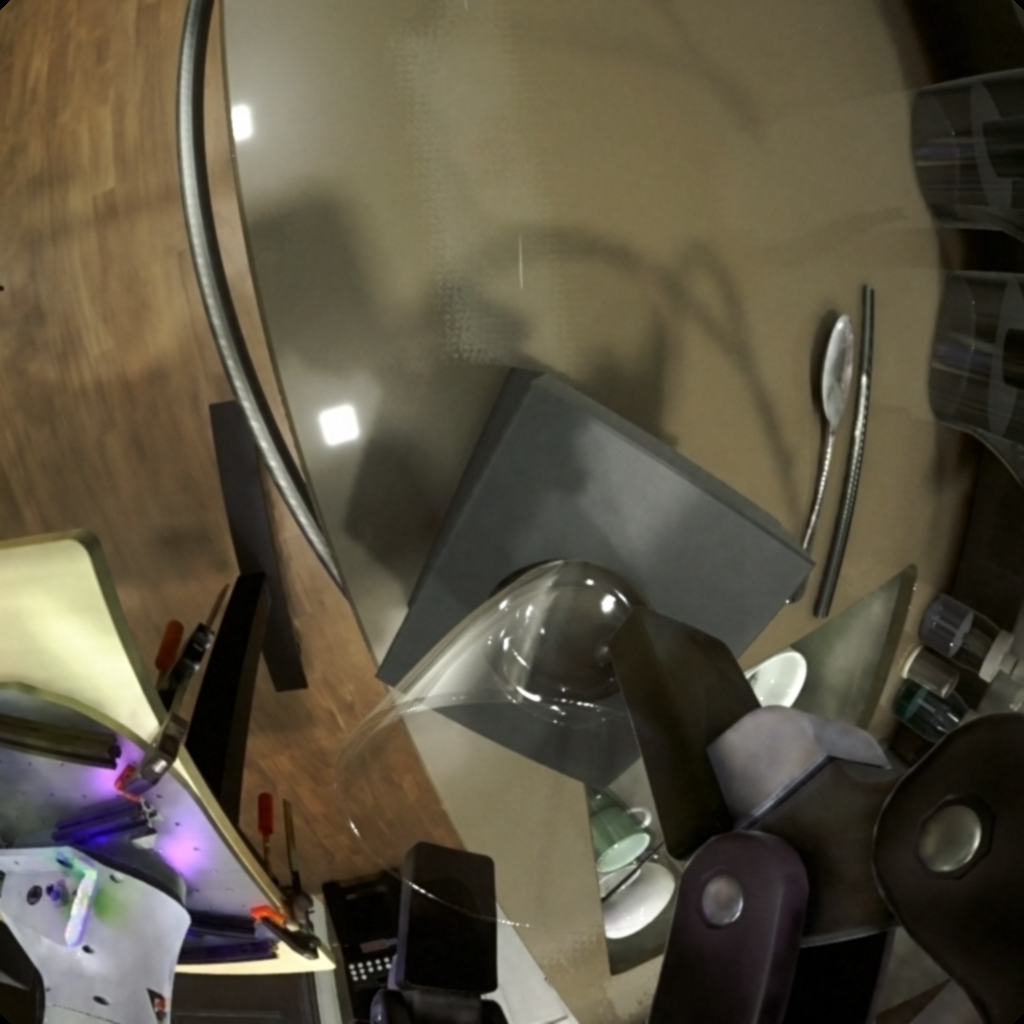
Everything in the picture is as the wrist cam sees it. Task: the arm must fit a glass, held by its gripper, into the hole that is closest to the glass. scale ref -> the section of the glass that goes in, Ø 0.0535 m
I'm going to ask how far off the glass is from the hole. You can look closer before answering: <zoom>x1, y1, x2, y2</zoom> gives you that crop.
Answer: <zoom>370, 400, 840, 870</zoom>
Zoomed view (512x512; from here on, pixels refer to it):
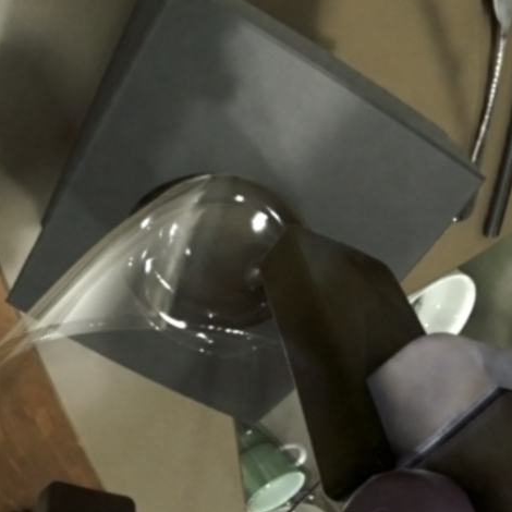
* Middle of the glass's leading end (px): (223, 246)
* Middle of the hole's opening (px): (212, 260)
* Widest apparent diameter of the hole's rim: 191 px
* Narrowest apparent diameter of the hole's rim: 158 px
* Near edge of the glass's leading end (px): (232, 170)
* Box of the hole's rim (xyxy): [117, 173, 308, 332]
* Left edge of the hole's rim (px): (117, 248)
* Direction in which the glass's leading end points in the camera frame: [0.19, -0.33, 0.92]
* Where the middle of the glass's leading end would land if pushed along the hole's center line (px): (223, 242)
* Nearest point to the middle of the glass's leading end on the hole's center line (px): (211, 265)
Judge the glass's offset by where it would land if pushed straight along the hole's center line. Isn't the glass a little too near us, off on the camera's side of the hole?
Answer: Yes
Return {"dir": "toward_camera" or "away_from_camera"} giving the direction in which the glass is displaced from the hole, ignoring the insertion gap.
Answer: {"dir": "toward_camera"}
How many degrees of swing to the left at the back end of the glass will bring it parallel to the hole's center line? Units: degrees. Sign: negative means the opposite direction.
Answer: -1
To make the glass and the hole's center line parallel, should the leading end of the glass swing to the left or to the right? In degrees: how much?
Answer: 1° left
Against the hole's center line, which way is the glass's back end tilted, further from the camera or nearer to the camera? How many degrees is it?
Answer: 0°
